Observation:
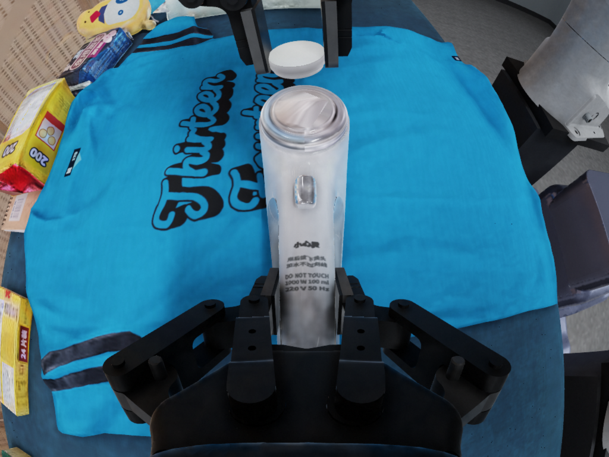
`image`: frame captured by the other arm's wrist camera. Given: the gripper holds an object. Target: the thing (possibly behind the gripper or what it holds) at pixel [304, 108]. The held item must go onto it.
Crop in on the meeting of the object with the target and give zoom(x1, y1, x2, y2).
zoom(230, 20, 380, 170)
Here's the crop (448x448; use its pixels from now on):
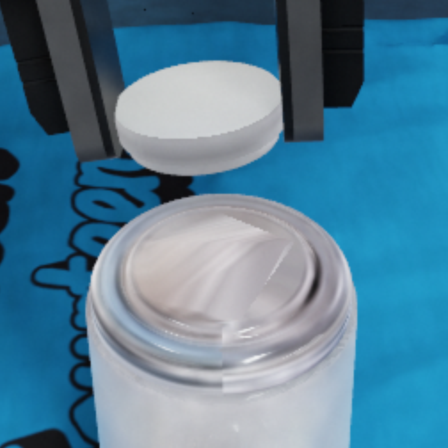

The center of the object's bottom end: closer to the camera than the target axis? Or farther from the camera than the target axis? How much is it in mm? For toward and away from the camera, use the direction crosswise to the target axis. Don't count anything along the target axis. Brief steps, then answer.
Lower end at (203, 134), target at (220, 263)
Gap along the axis ≈ 32.4 mm
Pushed straight on, it lands at (207, 258)
Its miss has a component of 5.1 px farther from the camera
Scale that way ≈ 3.25 px/mm
Offset = 5.1 / 3.25 = 1.6 mm
Answer: Farther, 1.6 mm

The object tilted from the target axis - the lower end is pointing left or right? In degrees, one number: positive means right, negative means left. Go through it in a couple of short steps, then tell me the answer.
Lower end at (203, 134)
10 mm back along its center line: (196, 88)
If it were straight, that would be at (201, 90)
The difference has a component of 5.2 px left
At about 5.86 px/mm, that's 5.2 / 5.86 = 0.9 mm
Its tail end leans asin(0.9 / 10) = 5° that way, so its lower end points right
Answer: 5

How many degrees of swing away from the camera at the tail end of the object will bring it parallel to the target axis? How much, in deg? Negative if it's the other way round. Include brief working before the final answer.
Lower end at (203, 134)
10 mm back along its center line: (196, 88)
If it were straight, that would be at (201, 90)
The difference has a component of 2.2 px farther from the camera
At about 2.91 px/mm, that's 2.2 / 2.91 = 0.8 mm
Its tail end leans asin(0.8 / 10) = 5° that way, so its lower end points closer to the camera
Answer: -5

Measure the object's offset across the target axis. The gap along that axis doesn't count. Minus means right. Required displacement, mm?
-2.7 mm

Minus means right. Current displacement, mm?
2.7 mm

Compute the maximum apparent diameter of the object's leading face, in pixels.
153 px

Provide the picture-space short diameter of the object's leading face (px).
74 px

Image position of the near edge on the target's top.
(223, 334)

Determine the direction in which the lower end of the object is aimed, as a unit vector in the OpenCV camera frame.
[0.10, 0.43, 0.90]
